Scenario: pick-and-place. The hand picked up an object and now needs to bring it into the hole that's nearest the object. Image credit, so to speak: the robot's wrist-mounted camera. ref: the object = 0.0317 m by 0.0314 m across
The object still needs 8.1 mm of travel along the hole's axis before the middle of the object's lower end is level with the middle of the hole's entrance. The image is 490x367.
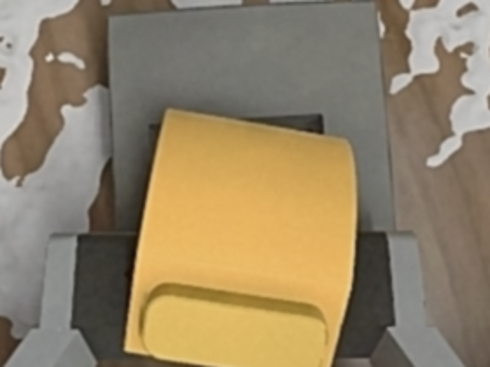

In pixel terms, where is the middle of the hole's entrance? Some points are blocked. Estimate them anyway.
(241, 205)
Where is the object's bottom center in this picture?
(241, 207)
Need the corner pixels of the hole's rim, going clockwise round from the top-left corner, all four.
(148, 124), (322, 113), (334, 286), (158, 298)
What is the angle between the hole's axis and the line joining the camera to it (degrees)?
3
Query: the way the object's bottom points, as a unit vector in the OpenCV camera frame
[-0.03, -0.37, 0.93]
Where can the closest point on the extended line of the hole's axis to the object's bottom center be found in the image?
(241, 202)
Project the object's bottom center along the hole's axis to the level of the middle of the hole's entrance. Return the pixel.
(241, 209)
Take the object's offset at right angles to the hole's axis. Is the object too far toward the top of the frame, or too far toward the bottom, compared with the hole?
Too far toward the bottom
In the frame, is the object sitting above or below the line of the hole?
Below
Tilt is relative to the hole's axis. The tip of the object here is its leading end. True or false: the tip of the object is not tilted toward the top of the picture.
False
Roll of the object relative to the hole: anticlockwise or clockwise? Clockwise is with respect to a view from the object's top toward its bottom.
Clockwise
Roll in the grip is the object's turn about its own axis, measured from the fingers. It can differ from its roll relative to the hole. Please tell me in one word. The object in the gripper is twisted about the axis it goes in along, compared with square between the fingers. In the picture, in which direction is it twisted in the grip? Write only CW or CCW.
CW
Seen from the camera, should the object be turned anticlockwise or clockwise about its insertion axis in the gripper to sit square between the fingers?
Anticlockwise
